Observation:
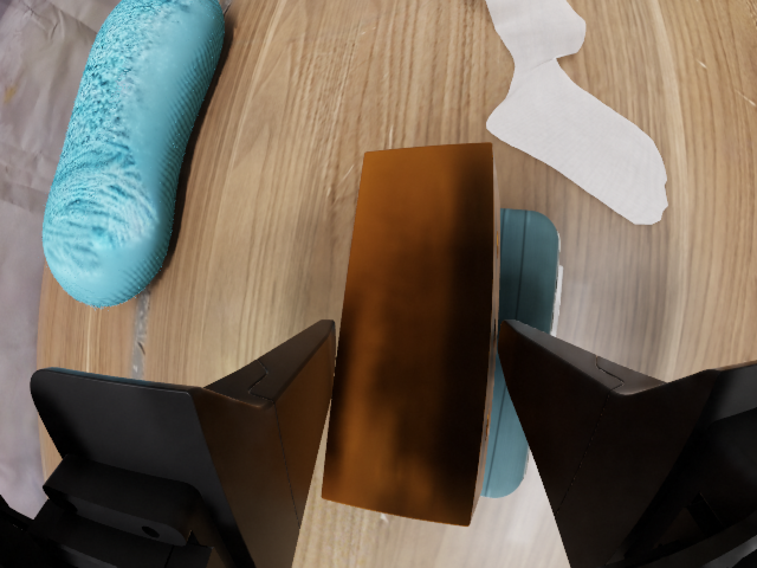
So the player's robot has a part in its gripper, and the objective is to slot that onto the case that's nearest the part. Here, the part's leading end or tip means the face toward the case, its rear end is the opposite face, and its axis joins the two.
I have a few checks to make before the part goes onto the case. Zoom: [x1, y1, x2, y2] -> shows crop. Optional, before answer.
[260, 60, 730, 530]
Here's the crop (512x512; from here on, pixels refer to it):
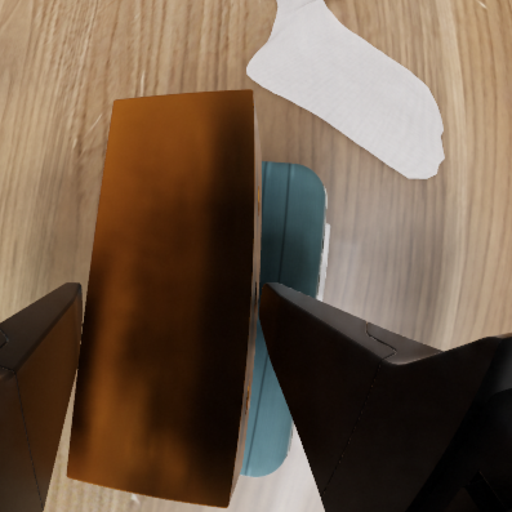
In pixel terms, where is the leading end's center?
(196, 301)
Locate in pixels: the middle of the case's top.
(199, 314)
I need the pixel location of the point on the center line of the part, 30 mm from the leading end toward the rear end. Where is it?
(174, 285)
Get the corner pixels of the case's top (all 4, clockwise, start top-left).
(127, 159), (315, 171), (269, 474), (90, 432)
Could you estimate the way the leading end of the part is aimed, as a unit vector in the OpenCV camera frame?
[0.33, 0.26, 0.91]
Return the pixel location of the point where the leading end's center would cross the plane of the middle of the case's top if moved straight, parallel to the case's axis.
(201, 300)
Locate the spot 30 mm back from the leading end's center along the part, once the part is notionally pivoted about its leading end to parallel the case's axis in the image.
(172, 306)
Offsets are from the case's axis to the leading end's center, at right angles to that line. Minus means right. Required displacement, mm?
0.8 mm
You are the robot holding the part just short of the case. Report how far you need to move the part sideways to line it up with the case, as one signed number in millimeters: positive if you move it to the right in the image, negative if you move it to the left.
-0.8 mm
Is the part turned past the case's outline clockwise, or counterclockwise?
counterclockwise
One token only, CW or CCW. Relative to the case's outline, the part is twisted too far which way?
CCW
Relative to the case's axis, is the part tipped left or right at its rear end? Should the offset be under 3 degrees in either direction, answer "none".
none
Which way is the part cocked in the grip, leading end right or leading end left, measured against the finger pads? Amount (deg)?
Right, 20 degrees
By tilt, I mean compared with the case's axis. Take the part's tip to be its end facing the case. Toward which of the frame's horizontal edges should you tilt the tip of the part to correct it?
Toward the top edge
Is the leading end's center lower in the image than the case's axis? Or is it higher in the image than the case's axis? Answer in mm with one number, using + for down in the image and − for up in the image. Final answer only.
-5.0
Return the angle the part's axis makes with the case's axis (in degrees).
10 degrees
